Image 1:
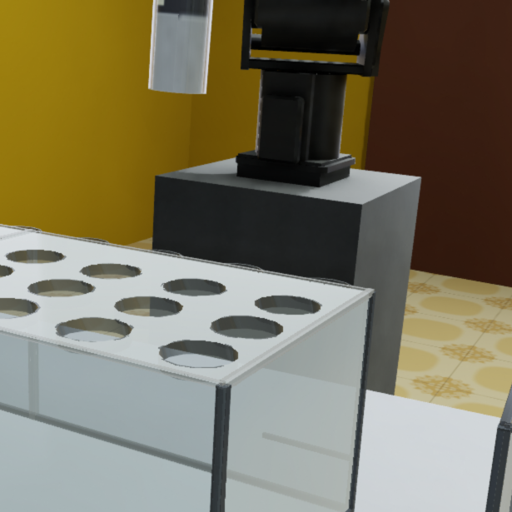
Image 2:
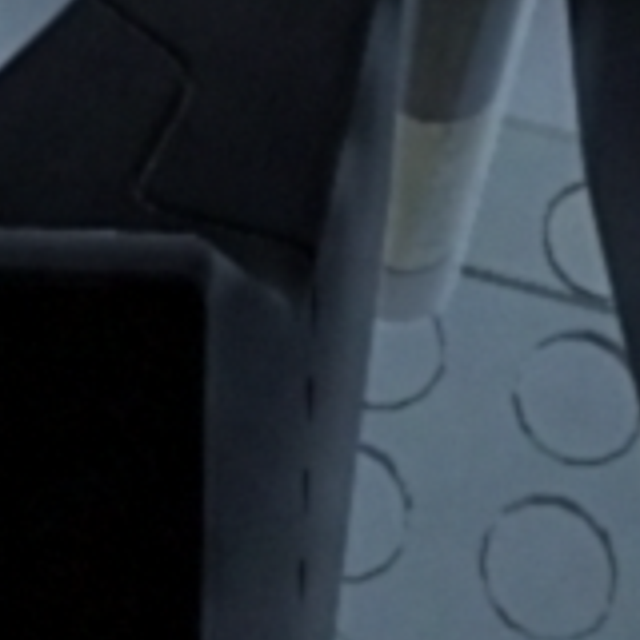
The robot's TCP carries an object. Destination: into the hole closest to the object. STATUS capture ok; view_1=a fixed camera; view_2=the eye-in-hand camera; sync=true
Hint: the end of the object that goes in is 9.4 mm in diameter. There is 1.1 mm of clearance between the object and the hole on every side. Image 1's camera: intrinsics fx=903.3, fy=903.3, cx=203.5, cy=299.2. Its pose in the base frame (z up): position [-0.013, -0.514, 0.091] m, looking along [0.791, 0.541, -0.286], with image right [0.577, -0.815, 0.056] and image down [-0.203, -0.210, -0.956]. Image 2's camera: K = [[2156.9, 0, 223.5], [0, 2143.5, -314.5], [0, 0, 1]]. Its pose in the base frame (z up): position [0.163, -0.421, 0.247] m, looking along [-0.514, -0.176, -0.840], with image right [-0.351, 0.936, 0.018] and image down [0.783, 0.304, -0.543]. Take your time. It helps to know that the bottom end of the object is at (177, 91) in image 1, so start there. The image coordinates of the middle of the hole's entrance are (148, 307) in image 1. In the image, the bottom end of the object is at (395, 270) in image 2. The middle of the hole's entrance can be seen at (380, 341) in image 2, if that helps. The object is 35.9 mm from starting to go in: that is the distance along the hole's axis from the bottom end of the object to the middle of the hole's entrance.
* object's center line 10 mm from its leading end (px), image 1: (181, 27)
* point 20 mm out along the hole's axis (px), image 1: (153, 190)
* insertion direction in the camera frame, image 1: [-0.06, 0.96, 0.29]
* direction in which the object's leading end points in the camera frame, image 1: [-0.08, 0.95, 0.30]
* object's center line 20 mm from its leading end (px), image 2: (413, 180)
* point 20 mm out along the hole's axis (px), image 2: (399, 275)
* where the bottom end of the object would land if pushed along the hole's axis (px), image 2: (362, 392)
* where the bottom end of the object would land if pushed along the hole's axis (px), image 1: (167, 301)
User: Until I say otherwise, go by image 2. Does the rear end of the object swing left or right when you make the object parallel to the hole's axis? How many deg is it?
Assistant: right, 1.3°
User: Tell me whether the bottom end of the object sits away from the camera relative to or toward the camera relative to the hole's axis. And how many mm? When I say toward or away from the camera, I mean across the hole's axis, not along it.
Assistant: toward, 5.0 mm
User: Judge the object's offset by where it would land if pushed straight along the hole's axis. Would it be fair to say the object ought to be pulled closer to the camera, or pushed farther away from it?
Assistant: pushed
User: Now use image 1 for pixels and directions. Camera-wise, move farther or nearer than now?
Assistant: Nearer
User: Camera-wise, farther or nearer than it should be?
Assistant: Farther
